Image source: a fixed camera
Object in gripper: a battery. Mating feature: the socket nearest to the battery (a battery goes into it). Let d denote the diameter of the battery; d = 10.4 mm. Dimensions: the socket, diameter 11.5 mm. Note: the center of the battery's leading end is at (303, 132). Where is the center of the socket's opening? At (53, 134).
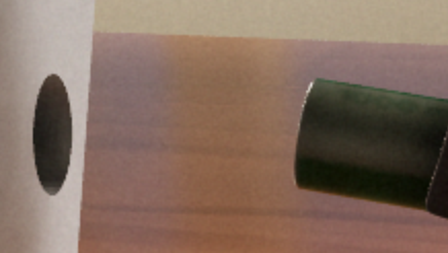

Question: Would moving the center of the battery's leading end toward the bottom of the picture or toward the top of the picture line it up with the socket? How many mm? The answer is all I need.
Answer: 0 mm
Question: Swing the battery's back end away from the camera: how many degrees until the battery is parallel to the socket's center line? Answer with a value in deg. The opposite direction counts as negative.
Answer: -3
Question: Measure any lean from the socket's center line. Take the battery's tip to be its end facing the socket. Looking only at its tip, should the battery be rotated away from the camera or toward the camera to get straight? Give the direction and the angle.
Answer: Away from the camera, 3°
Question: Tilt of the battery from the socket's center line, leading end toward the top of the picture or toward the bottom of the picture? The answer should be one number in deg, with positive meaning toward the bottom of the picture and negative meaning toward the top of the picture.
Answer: -9
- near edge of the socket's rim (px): (32, 134)
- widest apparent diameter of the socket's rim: 121 px
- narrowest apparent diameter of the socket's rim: 39 px
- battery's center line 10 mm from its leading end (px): (410, 150)
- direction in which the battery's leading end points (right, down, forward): [-0.98, -0.17, 0.12]
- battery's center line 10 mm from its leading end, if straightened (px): (411, 133)
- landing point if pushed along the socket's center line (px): (52, 129)
